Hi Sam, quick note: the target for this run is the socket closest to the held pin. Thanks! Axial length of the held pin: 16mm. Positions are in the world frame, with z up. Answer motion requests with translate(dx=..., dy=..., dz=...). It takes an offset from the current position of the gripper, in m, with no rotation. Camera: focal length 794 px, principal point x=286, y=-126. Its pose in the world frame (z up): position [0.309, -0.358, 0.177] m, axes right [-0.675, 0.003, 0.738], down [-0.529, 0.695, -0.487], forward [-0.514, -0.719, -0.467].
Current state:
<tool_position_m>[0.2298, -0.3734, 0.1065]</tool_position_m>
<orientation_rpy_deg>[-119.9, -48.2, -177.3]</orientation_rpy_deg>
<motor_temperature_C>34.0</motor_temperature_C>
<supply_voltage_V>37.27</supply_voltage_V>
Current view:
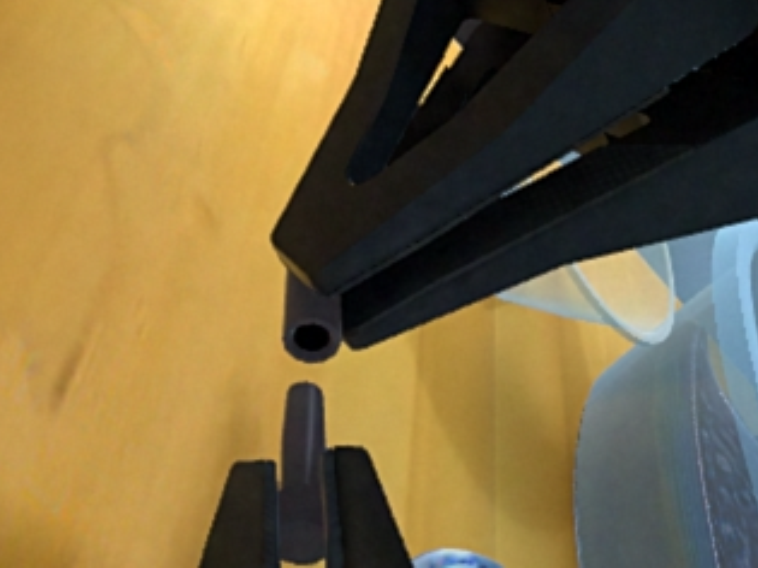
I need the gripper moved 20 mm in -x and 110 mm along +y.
translate(dx=-0.0200, dy=0.1100, dz=0.0000)

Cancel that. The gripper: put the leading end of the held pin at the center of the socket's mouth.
translate(dx=-0.0133, dy=-0.0105, dz=-0.0103)
